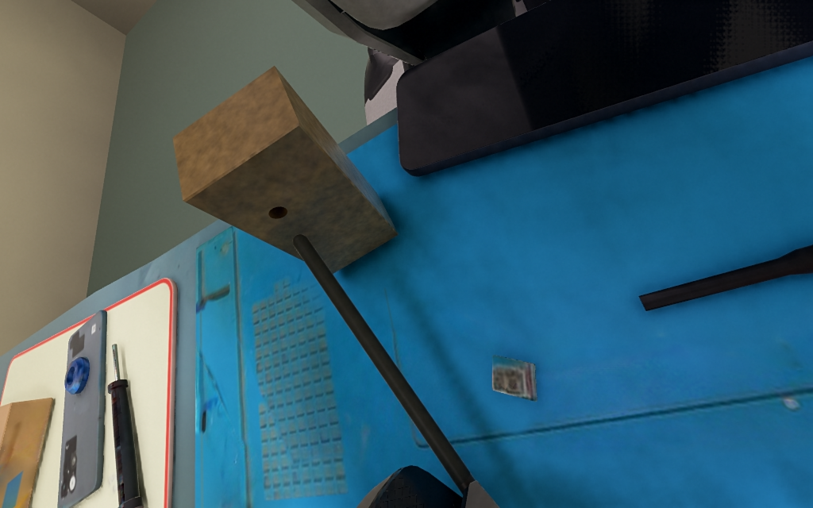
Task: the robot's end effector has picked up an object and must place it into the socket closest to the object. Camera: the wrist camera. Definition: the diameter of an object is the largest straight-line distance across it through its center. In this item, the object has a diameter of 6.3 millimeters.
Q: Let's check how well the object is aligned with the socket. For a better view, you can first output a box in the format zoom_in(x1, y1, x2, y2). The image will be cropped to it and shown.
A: zoom_in(210, 170, 340, 300)
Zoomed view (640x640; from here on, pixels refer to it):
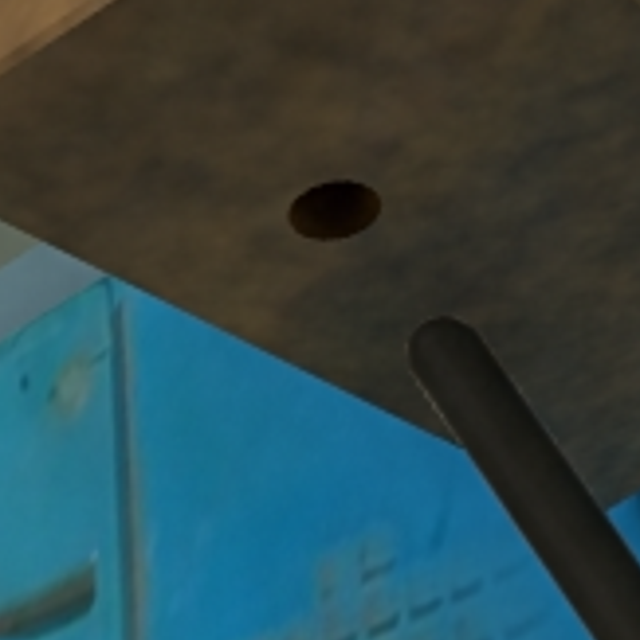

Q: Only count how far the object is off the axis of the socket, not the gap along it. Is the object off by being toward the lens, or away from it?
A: Away from the lens, 6.4 mm.

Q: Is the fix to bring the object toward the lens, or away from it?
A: Toward the lens, 6.4 mm.

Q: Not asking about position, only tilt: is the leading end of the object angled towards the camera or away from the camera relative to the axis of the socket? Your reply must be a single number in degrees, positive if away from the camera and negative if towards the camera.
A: -9

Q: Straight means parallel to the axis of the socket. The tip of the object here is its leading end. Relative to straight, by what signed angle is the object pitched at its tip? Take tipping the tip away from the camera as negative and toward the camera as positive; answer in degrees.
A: +9°

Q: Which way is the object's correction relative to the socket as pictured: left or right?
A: Left

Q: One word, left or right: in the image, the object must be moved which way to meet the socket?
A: left

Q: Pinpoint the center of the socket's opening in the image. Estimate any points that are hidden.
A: (335, 211)

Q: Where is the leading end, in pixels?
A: (426, 324)

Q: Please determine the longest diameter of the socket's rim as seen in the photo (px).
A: 95

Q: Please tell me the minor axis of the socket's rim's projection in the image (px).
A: 58

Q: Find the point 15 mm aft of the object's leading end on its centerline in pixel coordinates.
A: (524, 465)

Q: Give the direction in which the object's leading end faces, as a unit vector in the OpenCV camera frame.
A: [-0.60, -0.78, 0.21]

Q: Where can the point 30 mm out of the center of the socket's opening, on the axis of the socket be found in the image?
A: (436, 518)

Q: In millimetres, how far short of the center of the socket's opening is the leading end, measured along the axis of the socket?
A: 8.7 mm

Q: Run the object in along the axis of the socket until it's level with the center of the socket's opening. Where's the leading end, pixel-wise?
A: (399, 245)

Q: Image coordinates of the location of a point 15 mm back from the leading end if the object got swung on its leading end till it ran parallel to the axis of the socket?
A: (478, 472)

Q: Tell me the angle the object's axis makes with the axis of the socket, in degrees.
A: 16
